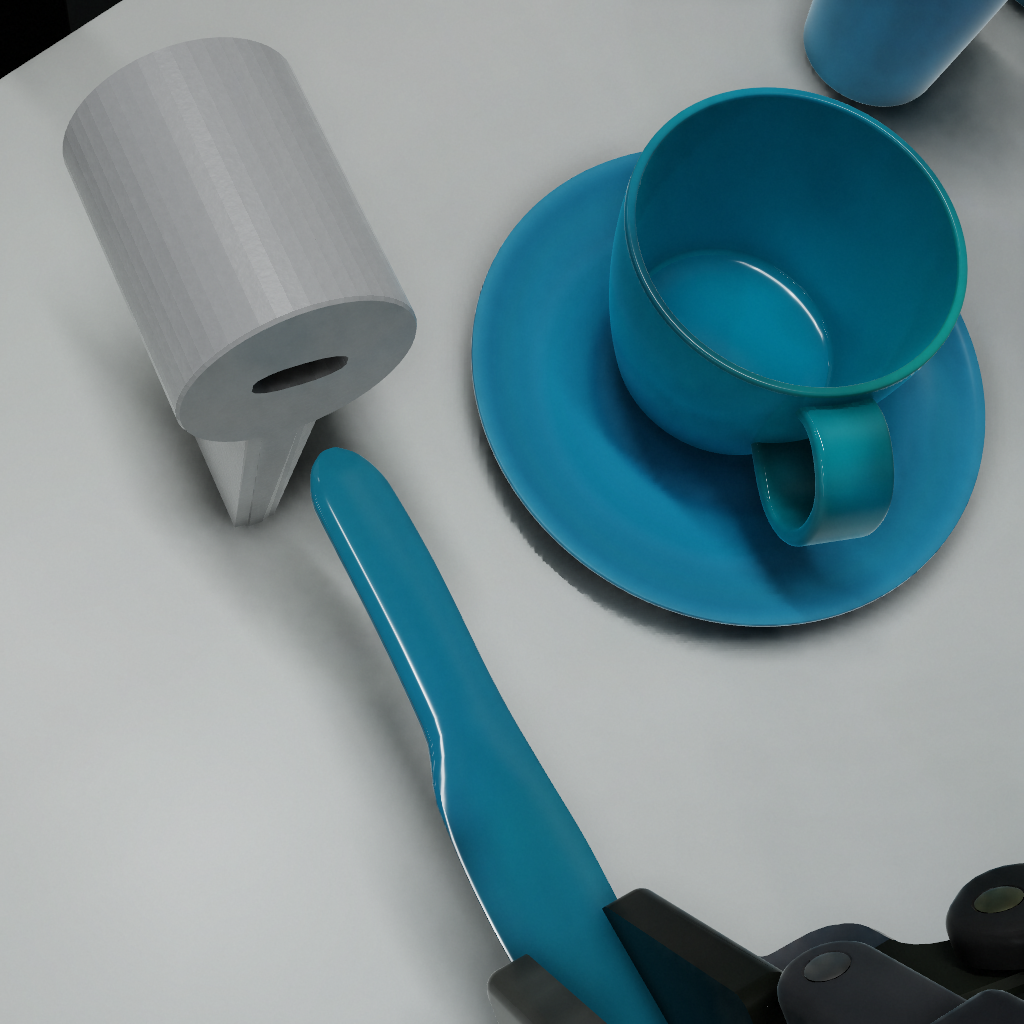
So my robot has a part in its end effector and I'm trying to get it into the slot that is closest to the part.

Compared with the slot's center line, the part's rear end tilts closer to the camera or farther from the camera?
Closer
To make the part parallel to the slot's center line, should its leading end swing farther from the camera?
No
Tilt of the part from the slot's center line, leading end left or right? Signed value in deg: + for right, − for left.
-2
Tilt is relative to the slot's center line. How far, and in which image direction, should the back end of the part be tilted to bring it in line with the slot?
2° to the left
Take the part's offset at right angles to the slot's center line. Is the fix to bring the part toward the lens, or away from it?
Toward the lens, 5.3 mm.
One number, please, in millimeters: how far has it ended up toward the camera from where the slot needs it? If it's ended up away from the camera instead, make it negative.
-5.3 mm
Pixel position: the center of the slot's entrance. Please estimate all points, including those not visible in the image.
(300,374)
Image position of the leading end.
(328,451)
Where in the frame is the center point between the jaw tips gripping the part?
(593,1001)
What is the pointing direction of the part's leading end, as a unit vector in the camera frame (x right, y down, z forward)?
[-0.46, -0.82, 0.34]
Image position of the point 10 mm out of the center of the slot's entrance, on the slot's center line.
(328,433)
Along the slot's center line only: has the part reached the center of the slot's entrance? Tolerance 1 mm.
No
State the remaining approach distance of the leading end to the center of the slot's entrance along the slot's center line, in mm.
10.5 mm
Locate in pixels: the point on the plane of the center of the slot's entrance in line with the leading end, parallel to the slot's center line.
(300,390)
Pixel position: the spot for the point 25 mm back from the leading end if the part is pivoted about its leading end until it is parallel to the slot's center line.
(399,603)
